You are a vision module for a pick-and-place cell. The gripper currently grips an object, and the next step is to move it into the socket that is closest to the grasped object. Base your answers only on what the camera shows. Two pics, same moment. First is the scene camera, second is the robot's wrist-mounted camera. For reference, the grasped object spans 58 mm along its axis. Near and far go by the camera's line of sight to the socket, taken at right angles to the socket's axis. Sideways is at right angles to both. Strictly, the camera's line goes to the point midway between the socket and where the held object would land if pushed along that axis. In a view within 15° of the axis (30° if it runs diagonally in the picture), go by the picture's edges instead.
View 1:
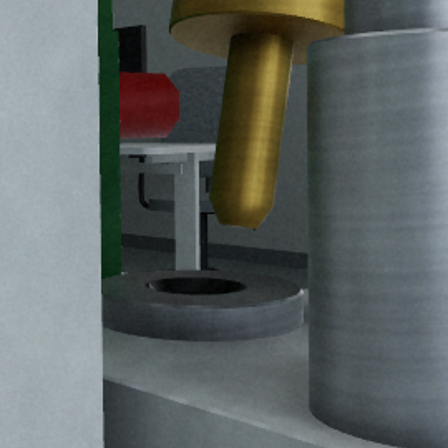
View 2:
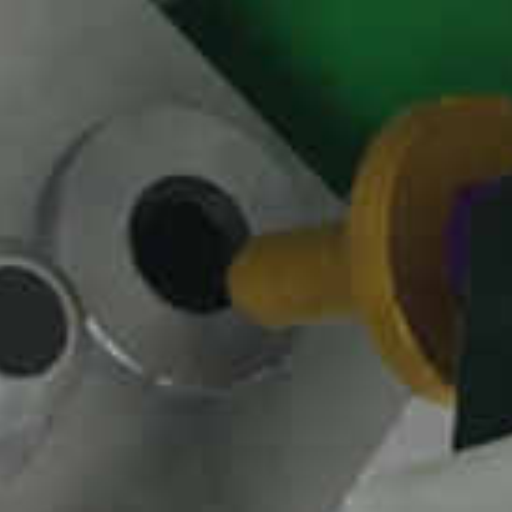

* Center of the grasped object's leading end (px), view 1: [237, 226]
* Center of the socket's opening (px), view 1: [195, 285]
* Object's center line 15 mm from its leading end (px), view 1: [253, 110]
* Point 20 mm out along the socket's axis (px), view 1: [193, 127]
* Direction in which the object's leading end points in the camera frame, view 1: [-0.15, 0.98, -0.10]
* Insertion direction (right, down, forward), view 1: [0.02, 1.00, 0.03]
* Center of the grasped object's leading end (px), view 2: [247, 282]
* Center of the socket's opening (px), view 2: [192, 244]
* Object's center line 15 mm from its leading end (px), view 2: [373, 265]
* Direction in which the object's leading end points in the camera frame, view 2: [-0.76, 0.09, 0.65]
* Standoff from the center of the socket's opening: 7.4 mm
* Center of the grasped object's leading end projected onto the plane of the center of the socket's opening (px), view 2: [202, 303]
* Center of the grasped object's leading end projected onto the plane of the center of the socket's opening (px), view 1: [238, 285]
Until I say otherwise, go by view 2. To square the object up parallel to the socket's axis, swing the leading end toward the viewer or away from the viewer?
Away
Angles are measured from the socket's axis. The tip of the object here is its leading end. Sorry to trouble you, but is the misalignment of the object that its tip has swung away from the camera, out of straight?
No
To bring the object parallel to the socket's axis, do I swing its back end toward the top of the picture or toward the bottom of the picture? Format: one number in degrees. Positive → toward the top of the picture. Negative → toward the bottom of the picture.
11.6
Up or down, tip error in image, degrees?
Up 11.6°
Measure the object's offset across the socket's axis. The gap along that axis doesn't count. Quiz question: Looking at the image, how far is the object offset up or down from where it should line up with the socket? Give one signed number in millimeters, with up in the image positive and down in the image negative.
-5.0 mm
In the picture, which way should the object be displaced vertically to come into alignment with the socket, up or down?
Up
